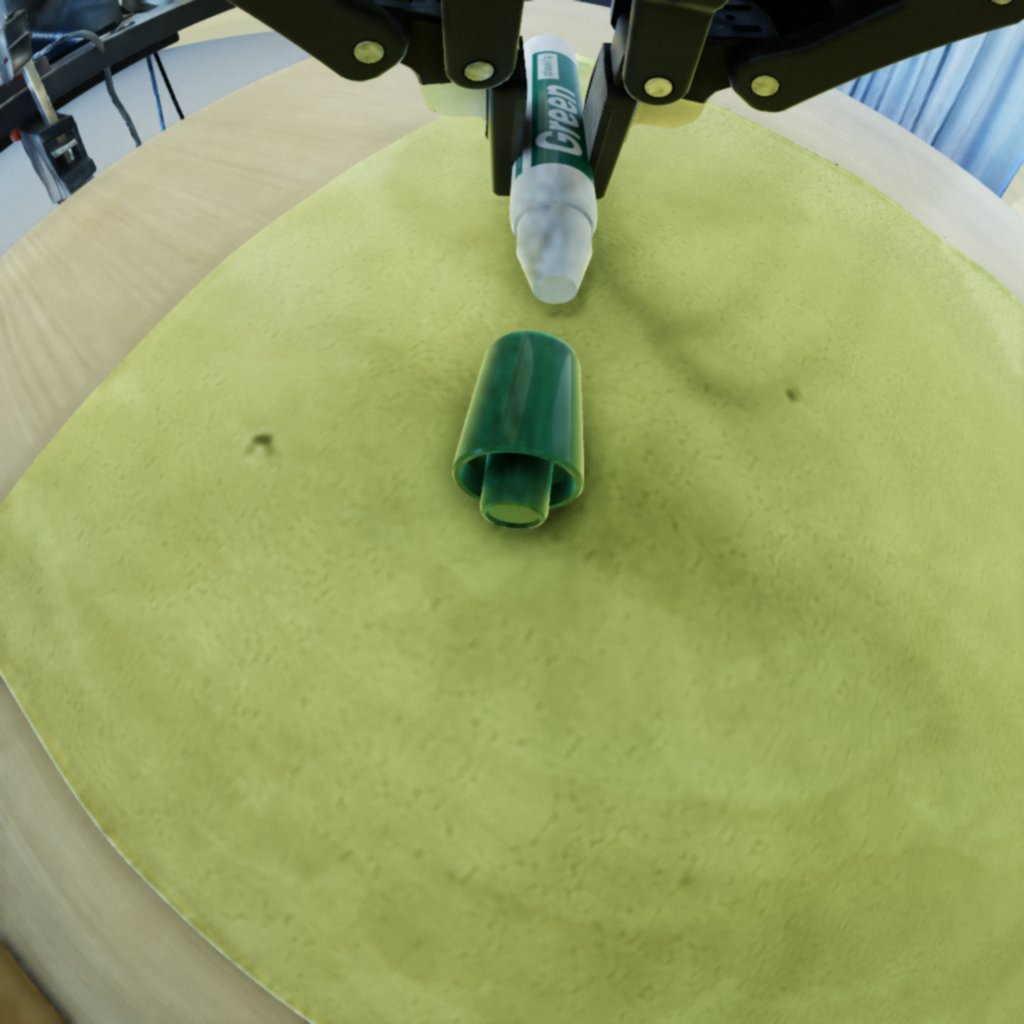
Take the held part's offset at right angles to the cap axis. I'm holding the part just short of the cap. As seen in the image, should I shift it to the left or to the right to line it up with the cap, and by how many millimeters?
To the left, 3 mm
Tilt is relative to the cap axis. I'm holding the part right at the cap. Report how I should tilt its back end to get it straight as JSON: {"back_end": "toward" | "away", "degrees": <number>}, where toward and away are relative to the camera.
{"back_end": "away", "degrees": 8}
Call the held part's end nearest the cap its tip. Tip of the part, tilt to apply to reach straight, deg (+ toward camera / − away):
8°
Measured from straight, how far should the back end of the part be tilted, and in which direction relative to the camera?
8°, away from the camera
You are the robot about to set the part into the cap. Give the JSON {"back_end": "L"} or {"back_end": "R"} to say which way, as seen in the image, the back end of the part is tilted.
{"back_end": "L"}
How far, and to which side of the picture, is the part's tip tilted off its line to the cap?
5° to the right
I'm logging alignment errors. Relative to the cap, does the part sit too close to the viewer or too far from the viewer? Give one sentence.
It sits too close to the viewer.
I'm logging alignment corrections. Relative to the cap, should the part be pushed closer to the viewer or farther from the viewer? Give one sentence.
It should be pushed farther from the viewer.
